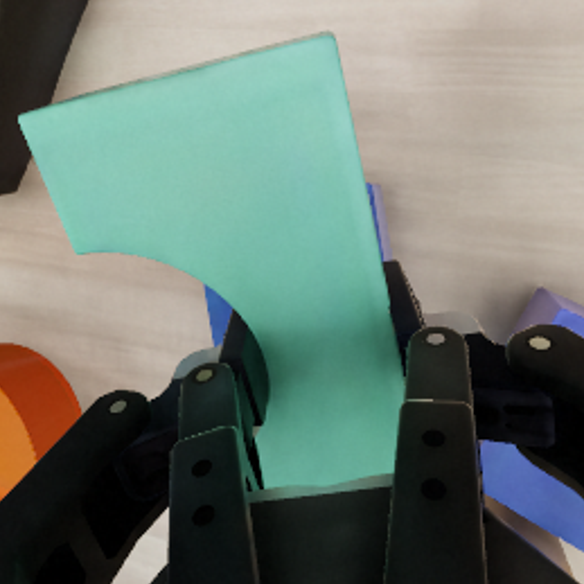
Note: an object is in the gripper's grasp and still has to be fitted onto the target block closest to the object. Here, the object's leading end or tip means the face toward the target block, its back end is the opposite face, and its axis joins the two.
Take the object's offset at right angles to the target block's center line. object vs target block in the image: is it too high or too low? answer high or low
high
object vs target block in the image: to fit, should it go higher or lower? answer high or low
low
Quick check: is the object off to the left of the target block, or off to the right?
It's off to the right.
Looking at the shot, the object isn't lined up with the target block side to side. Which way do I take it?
Left
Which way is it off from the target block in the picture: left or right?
Right
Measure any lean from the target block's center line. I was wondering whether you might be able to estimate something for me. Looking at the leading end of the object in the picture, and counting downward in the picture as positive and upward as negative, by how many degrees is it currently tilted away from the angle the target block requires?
-17.6°
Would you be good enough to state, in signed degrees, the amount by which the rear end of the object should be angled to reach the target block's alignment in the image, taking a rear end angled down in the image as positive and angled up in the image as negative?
-17.6°
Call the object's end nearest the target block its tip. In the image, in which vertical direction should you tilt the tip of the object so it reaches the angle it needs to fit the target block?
Down
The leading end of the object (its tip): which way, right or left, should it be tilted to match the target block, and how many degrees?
Right, 11.3°
